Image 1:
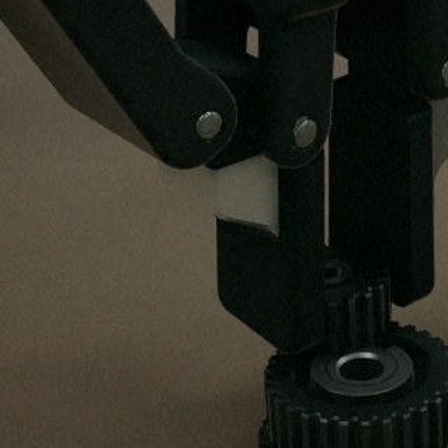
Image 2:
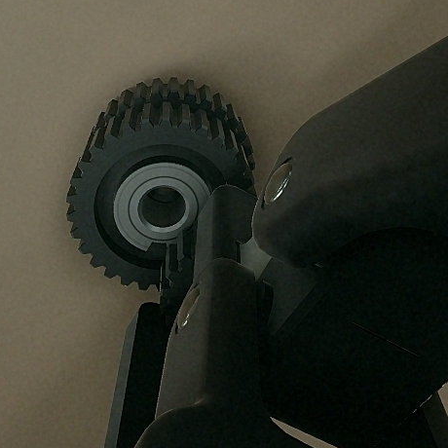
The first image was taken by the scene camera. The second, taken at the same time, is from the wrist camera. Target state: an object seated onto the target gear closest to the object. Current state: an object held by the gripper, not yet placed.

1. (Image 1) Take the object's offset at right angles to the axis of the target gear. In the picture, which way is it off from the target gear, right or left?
left
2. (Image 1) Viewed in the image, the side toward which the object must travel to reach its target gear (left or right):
Right
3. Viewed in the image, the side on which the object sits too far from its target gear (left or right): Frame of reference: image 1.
Left
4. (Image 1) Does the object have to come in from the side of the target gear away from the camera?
Yes
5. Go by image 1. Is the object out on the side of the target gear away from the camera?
Yes
